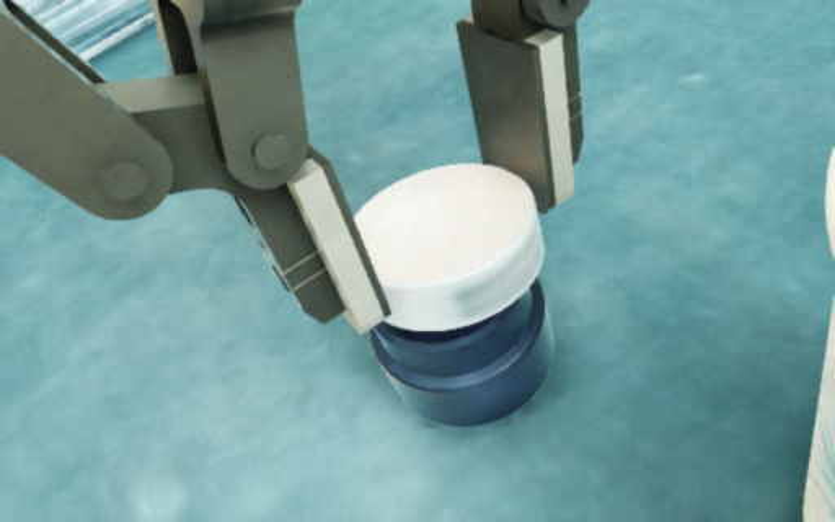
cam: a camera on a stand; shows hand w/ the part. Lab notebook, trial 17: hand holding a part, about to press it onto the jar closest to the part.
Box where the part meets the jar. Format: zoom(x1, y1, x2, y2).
zoom(280, 40, 630, 390)
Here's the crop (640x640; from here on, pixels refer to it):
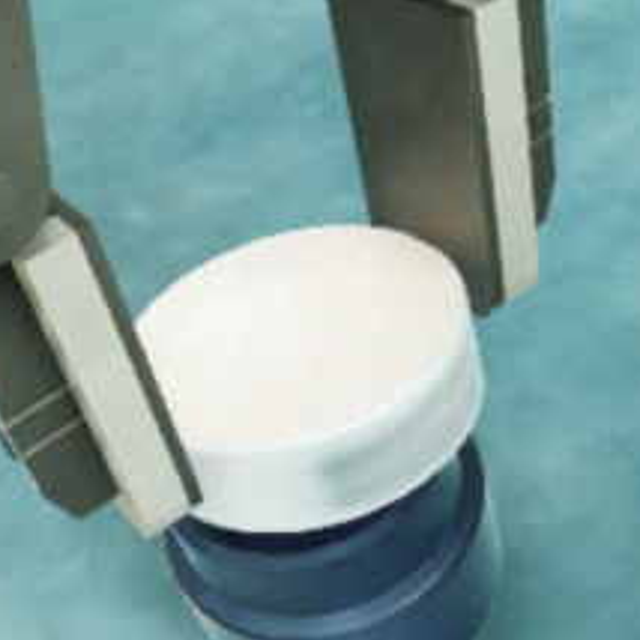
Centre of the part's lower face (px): (311, 406)
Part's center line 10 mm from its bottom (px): (289, 339)
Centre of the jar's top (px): (295, 439)
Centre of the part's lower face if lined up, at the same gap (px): (288, 420)
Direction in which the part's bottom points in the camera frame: [0.27, 0.74, 0.61]

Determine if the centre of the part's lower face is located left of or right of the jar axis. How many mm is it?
3 mm right

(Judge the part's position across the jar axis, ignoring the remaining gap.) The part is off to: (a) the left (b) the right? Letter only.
b

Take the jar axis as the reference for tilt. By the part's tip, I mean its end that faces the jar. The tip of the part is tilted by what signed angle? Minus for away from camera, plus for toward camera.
+9.2°

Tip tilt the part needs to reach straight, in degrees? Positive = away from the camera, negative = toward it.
+9.2°
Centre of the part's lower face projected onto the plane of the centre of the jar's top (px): (318, 424)
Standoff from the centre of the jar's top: 4 mm
